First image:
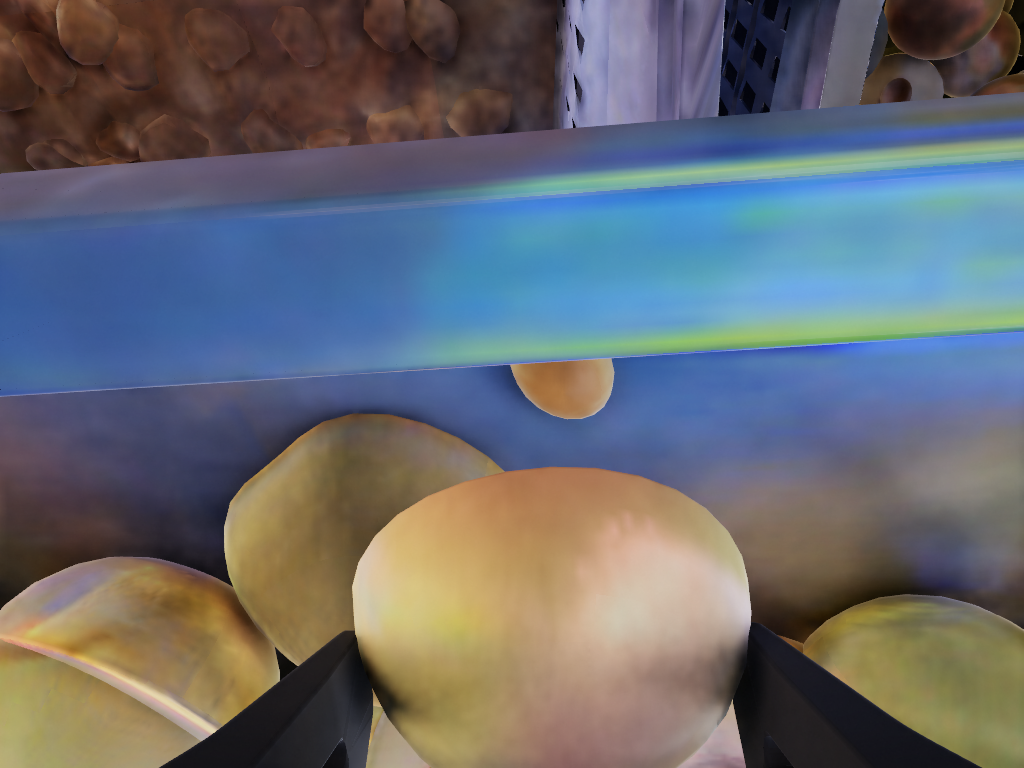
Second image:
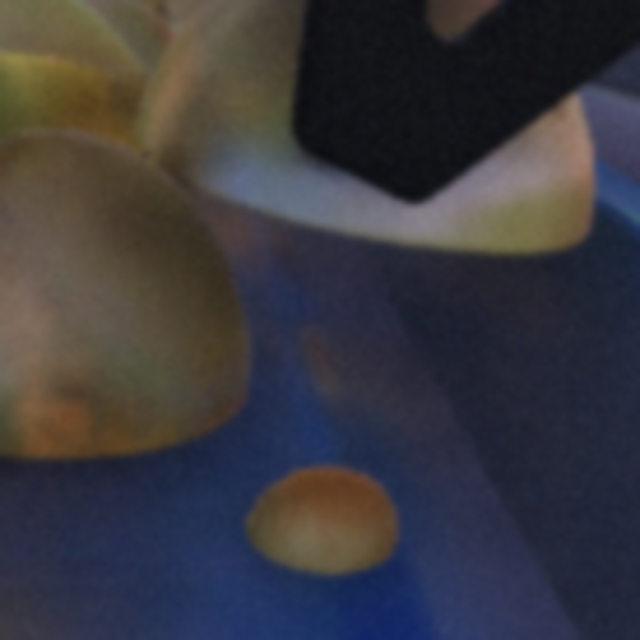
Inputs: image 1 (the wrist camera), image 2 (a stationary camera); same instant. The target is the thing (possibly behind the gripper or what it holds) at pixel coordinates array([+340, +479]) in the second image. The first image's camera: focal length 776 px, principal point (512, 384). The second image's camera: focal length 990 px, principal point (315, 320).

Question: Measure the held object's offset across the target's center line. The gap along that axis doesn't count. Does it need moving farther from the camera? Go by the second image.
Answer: No.
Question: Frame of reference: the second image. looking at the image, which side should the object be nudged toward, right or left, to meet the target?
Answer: right
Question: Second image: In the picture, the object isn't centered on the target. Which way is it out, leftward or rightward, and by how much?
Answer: Leftward, 9.0 mm
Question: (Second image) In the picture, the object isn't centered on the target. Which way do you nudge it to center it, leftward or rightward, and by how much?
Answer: Rightward, 9.0 mm
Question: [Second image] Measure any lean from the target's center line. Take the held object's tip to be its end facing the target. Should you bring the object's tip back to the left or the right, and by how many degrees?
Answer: The left, 4°
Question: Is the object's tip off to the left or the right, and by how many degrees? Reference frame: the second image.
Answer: The right, 4°
